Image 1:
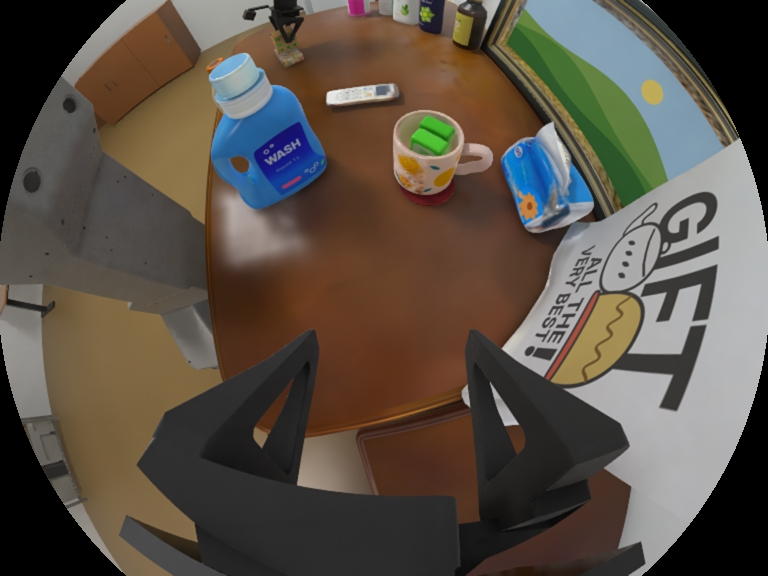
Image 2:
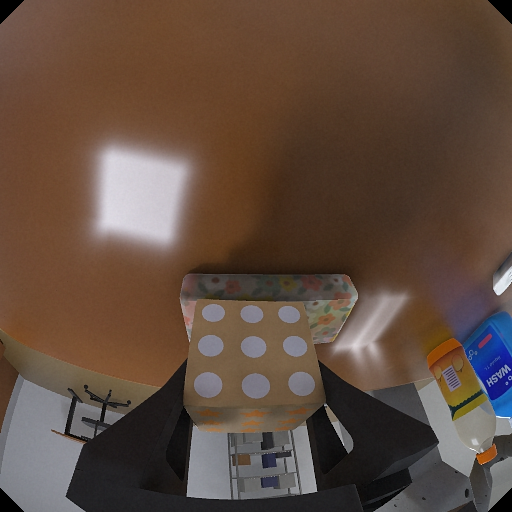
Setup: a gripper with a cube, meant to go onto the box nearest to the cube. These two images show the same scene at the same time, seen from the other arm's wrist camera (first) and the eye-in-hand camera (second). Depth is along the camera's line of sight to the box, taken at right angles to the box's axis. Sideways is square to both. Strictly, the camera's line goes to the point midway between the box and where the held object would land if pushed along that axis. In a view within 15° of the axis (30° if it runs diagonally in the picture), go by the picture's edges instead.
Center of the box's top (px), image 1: [287, 51]
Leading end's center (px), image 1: [287, 47]
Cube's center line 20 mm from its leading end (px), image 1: [285, 41]
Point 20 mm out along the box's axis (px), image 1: [285, 45]
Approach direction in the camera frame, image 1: [0.04, 0.17, 0.98]
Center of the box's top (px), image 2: [270, 326]
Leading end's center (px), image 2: [247, 330]
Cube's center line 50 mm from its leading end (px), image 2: [250, 414]
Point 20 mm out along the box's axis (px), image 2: [274, 354]
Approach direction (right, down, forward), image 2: [-0.09, -0.61, 0.79]
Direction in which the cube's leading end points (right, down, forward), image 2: [-0.05, -0.61, 0.79]
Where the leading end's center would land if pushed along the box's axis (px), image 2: [246, 322]
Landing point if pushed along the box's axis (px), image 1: [287, 48]
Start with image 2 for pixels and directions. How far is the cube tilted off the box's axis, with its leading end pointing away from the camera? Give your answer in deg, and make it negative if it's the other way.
+1
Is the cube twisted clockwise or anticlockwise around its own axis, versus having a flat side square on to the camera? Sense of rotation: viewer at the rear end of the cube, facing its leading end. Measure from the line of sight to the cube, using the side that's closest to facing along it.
Clockwise
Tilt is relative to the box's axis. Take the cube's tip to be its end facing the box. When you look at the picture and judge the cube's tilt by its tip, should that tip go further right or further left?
The tip should go further left.
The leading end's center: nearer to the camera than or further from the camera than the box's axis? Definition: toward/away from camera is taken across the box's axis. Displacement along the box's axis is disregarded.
Nearer
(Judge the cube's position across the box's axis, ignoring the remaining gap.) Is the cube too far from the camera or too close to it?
Too close to the camera, by 7.8 mm.
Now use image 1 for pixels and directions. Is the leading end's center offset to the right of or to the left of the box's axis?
Right
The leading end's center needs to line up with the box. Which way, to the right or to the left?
Left
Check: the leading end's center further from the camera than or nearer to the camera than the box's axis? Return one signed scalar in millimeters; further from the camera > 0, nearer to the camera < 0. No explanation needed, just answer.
+15.8
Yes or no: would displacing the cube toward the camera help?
Yes
